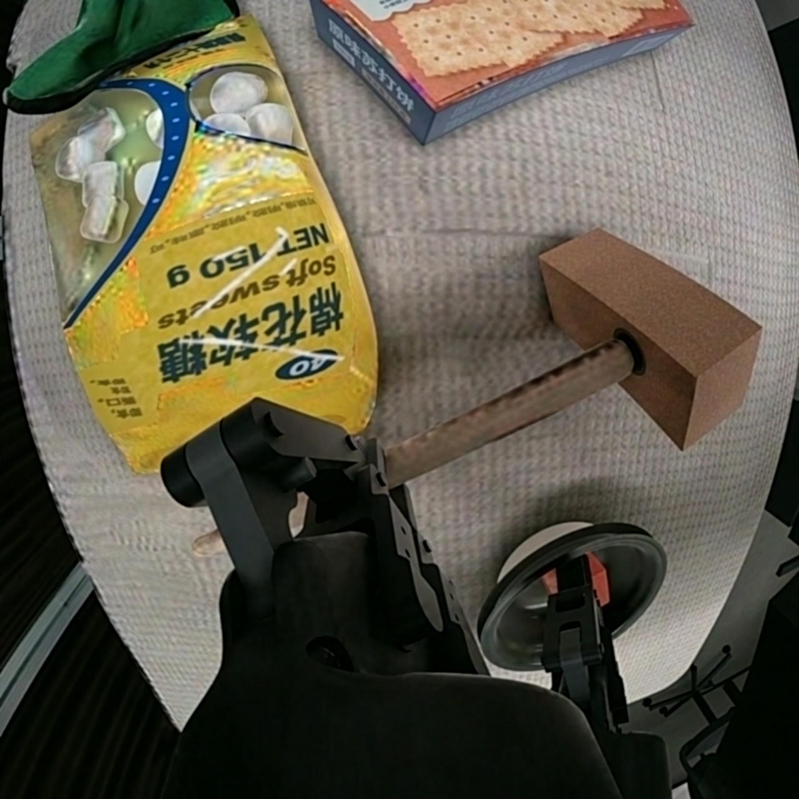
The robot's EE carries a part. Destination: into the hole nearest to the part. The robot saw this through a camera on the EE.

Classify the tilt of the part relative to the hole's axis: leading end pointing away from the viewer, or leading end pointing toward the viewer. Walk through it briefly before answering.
If it were straight, the part would be seen about 64° from end-on
It's seen about 71° from end-on
Its tail end leans 71 - 64 = 7° away from the viewer, so its leading end points toward the viewer
Answer: toward
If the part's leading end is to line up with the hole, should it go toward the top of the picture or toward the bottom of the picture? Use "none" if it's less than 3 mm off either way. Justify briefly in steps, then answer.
Leading end at [626, 353], hole at [629, 352]
Gap along the axis ≈ 1.2 mm
Pushed straight in, it lands at [628, 352]
Its miss has a component of 0.0 px toward the bottom of the picture
Scale that way ≈ 2.46 px/mm
Offset = 0.0 / 2.46 = 0.0 mm
Answer: none
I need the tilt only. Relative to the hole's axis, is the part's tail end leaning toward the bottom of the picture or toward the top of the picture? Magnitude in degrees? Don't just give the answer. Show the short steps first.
Leading end at [626, 353]
50 mm back along its center line: [520, 407]
If it were straight, that would be at [525, 412]
The difference has a component of 7.0 px toward the top of the picture
At about 2.55 px/mm, that's 7.0 / 2.55 = 2.7 mm
Its tail end leans asin(2.7 / 50) = 3° that way, so its leading end points toward the bottom of the picture
Answer: up, 3°
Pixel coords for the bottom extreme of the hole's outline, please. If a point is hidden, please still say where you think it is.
[639, 370]
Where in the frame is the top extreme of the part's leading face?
[619, 338]
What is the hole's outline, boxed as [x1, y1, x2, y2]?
[616, 332, 642, 371]
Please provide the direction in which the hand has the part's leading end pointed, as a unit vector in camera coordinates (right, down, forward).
[0.87, -0.43, -0.23]
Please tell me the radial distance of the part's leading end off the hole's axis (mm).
0.4 mm
